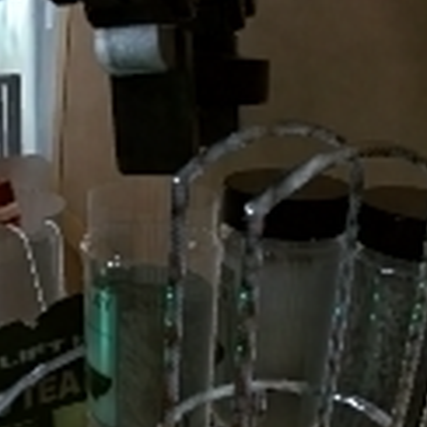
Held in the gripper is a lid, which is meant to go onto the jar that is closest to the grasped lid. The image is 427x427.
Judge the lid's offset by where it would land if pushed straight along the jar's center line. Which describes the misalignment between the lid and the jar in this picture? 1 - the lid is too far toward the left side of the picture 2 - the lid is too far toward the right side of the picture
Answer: 2
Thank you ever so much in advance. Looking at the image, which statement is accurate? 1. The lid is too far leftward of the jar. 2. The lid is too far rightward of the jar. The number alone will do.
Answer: 2
